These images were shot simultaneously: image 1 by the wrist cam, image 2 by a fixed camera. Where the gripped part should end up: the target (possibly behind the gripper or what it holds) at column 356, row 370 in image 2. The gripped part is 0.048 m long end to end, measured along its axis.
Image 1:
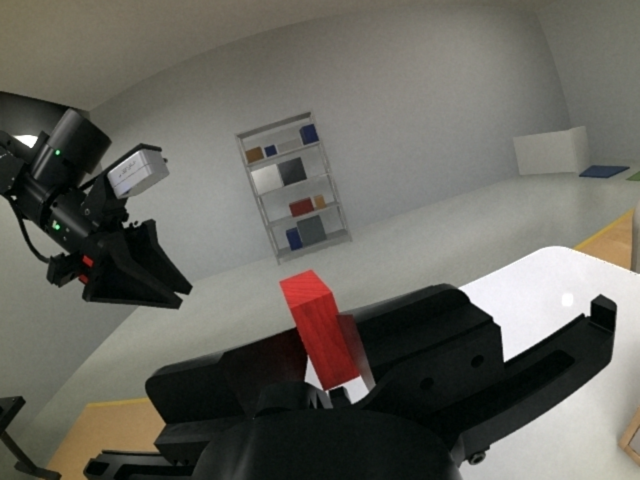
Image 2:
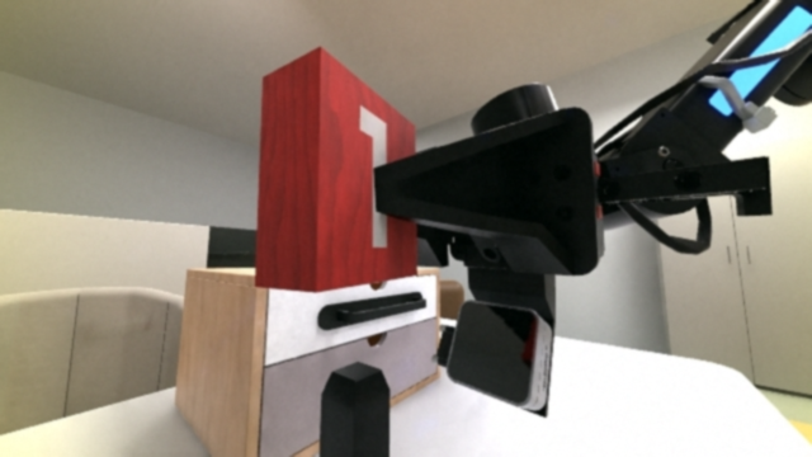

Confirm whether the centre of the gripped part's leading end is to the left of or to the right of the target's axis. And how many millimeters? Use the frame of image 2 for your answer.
left, 2.0 mm

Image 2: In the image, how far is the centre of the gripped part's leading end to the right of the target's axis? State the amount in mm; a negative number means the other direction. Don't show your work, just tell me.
-2.0

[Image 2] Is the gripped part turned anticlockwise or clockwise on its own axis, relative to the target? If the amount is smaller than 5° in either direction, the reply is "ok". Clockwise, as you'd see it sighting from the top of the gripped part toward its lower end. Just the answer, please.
anticlockwise

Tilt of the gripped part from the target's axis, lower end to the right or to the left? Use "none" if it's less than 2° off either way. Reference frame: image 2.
none

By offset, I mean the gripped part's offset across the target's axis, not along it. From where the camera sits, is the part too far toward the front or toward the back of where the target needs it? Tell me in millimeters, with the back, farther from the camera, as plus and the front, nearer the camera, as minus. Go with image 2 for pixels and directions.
+2.0 mm

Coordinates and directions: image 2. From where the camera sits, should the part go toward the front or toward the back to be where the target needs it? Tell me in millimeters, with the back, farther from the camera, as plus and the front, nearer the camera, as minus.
-2.0 mm

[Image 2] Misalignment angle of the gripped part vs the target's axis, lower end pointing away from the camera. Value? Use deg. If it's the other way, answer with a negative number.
1

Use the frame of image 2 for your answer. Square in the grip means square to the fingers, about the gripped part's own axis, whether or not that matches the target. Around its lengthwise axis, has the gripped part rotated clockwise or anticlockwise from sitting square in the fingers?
anticlockwise
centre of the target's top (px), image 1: (336, 392)
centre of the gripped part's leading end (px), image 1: (331, 363)
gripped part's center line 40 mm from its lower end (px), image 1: (307, 300)
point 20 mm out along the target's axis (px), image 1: (326, 367)
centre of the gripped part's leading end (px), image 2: (350, 280)
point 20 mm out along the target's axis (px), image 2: (358, 287)
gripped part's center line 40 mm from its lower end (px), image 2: (351, 132)
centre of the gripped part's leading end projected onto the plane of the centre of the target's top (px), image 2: (347, 367)
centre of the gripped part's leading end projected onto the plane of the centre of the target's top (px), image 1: (341, 390)

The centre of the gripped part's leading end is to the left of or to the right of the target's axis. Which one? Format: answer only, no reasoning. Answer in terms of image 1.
right

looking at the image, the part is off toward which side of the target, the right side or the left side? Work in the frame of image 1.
the right side
